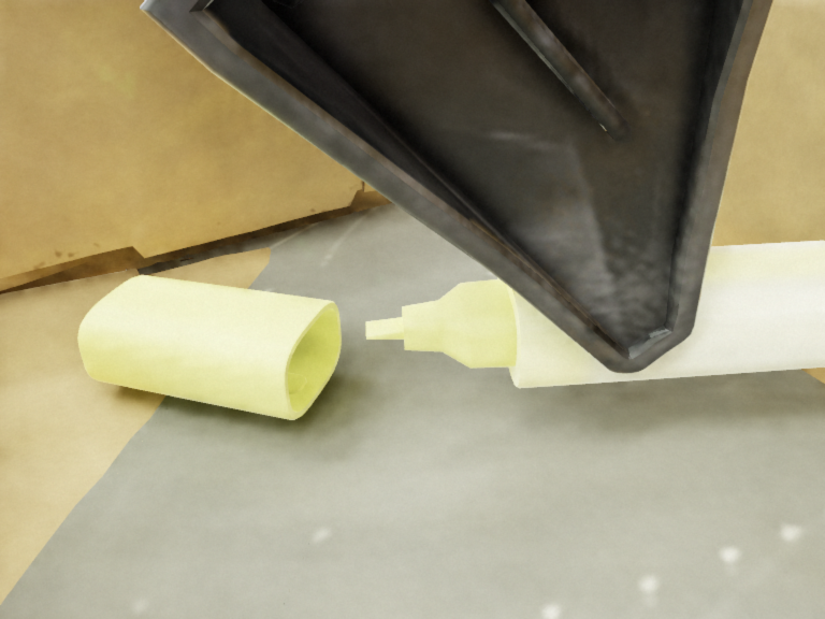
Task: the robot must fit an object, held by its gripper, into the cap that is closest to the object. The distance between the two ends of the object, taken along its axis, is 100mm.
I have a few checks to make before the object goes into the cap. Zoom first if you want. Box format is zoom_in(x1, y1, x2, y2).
zoom_in(190, 100, 580, 490)
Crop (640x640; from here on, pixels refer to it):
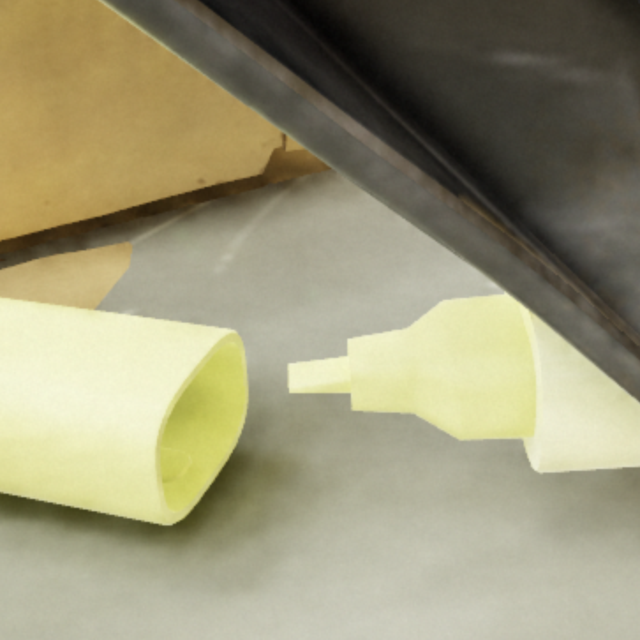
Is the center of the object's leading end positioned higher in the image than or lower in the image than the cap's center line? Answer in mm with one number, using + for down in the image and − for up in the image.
-6.1
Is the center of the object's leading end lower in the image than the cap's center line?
no
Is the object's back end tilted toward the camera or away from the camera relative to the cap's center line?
away
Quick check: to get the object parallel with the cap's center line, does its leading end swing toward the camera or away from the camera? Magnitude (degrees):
17.2 degrees away
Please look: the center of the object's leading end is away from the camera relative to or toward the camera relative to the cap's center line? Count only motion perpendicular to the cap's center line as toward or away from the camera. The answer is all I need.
toward
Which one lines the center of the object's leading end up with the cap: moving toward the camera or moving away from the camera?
away
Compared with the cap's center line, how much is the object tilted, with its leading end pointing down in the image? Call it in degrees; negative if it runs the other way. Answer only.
12.9
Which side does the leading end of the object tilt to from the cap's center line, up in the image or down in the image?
down
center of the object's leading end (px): (288, 378)
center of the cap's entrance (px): (205, 424)
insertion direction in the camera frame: [-0.95, -0.14, 0.28]
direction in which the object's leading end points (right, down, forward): [-1.00, 0.06, -0.03]
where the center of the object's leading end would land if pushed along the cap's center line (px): (180, 361)
